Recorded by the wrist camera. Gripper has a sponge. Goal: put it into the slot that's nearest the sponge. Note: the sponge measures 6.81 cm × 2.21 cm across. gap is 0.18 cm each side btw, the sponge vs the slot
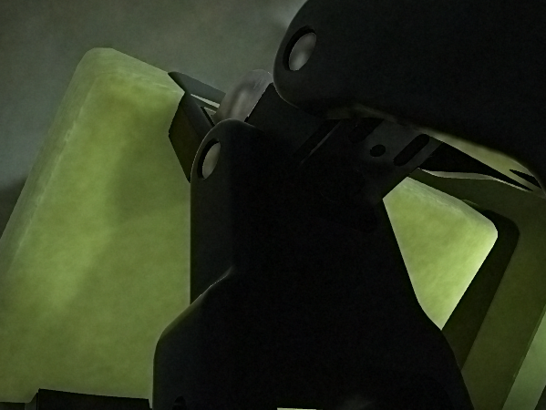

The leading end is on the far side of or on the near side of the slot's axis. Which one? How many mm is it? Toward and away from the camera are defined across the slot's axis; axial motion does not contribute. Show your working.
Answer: Leading end at (425, 308), slot at (440, 316)
Gap along the axis ≈ 4.7 mm
Pushed straight in, it lands at (434, 309)
Its miss has a component of 7.1 px to the far side
Scale that way ≈ 2.75 px/mm
Offset = 7.1 / 2.75 = 2.6 mm
Answer: far side, 2.6 mm

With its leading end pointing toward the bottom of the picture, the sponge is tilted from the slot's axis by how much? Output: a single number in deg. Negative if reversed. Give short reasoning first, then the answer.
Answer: Leading end at (425, 308)
50 mm back along its center line: (294, 278)
If it were straight, that would be at (300, 291)
The difference has a component of 12.4 px toward the top of the picture
At about 4.18 px/mm, that's 12.4 / 4.18 = 3.0 mm
Its rear end leans asin(3.0 / 50) = 3° that way, so its leading end points toward the bottom of the picture
Answer: +3

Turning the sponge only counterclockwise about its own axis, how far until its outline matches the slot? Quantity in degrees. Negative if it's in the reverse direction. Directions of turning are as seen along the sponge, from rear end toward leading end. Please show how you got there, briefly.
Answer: Across its leading end, its midline runs from (372, 394) to (480, 216)
Matched to the slot, that would run from (381, 404) to (469, 210)
So it's rolled about 8° clockwise
Answer: +8

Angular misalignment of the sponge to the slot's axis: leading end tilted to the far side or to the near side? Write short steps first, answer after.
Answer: If it were straight, the sponge would be seen about 36° from end-on
It's seen about 40° from end-on
Its rear end leans 40 - 36 = 4° to the far side, so its leading end points to the near side
Answer: near side

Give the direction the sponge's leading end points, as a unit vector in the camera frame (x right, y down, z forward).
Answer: [0.78, 0.32, 0.54]

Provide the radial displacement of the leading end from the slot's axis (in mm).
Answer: 3.1 mm
